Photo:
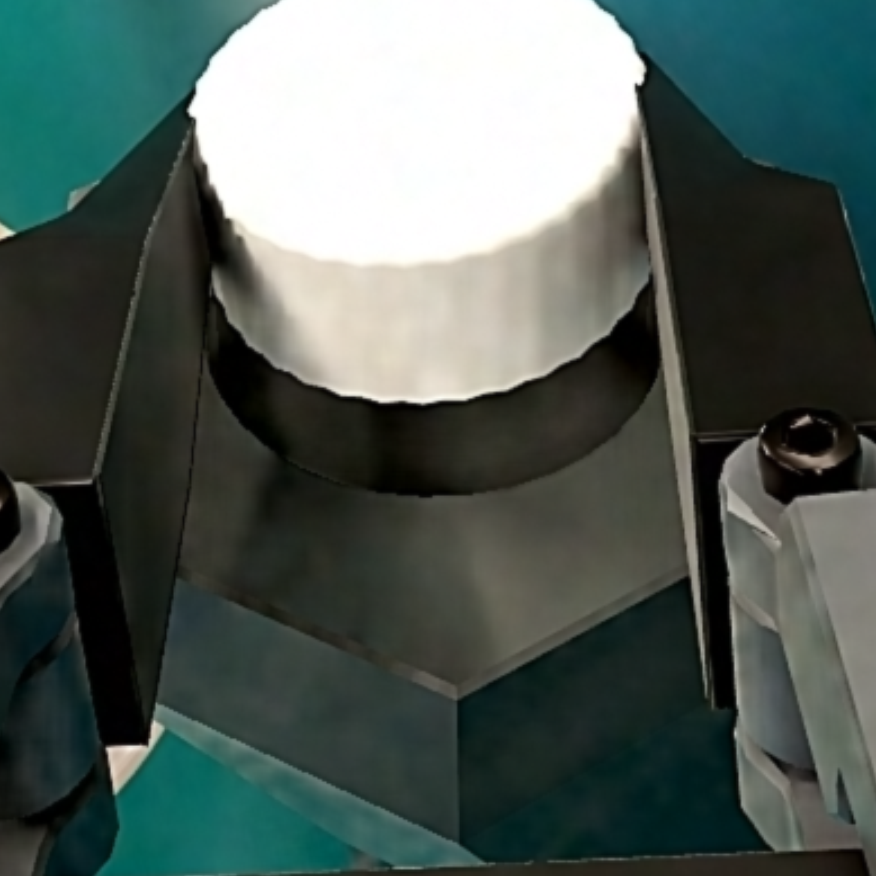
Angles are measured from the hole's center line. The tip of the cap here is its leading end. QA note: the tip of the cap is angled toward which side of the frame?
Right
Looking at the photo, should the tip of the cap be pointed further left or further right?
It should be pointed further left.
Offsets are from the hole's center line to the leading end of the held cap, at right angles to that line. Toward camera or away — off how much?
1.9 mm toward the camera.
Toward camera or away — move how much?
1.9 mm away from the camera.
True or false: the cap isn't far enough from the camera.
True
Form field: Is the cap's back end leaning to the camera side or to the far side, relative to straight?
The back end leans 1.7° to the camera side.
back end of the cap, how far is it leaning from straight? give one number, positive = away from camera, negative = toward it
-1.7°
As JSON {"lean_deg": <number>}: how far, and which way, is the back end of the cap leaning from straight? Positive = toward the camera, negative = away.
{"lean_deg": 1.7}
